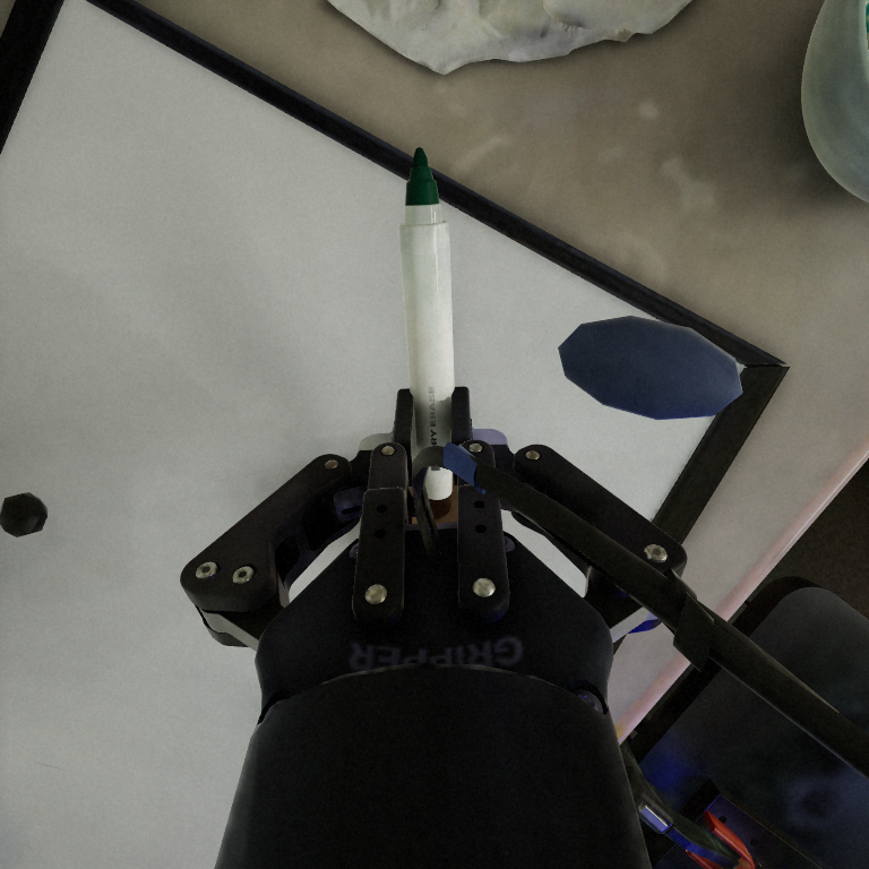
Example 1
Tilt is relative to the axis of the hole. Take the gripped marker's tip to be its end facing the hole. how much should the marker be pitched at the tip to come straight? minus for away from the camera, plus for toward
-6°
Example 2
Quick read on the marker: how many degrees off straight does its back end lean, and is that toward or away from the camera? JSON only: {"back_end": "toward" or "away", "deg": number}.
{"back_end": "away", "deg": 6}
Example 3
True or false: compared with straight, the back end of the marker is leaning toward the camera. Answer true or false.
false
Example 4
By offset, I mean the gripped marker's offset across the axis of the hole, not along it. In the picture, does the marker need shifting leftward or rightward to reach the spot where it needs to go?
It needs shifting leftward.
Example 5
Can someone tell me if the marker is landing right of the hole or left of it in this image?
It's landing right of it.
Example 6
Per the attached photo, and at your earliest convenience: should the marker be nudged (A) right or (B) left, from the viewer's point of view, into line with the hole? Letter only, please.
B
